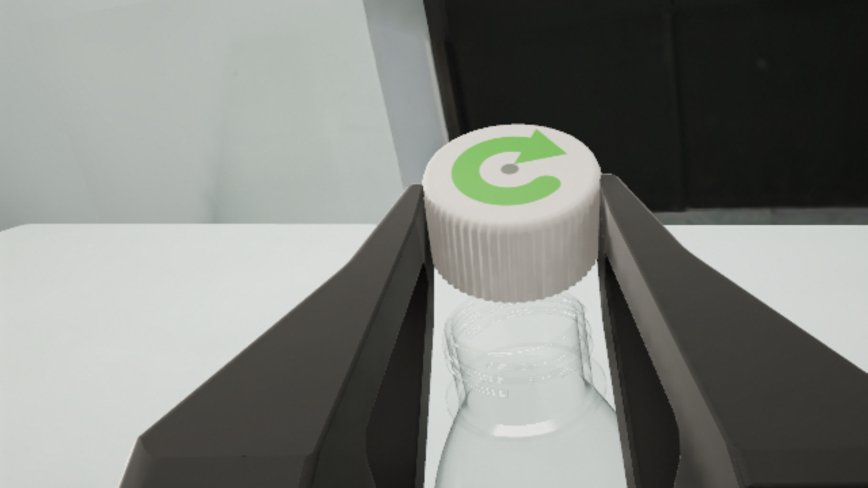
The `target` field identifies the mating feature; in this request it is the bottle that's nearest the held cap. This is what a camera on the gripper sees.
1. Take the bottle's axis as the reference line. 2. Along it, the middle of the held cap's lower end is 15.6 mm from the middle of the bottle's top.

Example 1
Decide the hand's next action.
Tilt the held cap's rear end 4 degrees left and 17 degrees away from the camera, pivoting on its lower end. Move the held cap 2 mm left. Then guide it straight on.
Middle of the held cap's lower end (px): x=513, y=243
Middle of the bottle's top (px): x=512, y=316
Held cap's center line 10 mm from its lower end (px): x=511, y=200
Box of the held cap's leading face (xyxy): [429, 191, 600, 303]
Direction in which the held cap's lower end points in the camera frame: [0.11, 0.75, 0.65]
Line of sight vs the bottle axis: 61 degrees
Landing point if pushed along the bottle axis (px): x=525, y=315
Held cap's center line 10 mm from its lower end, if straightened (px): x=505, y=193
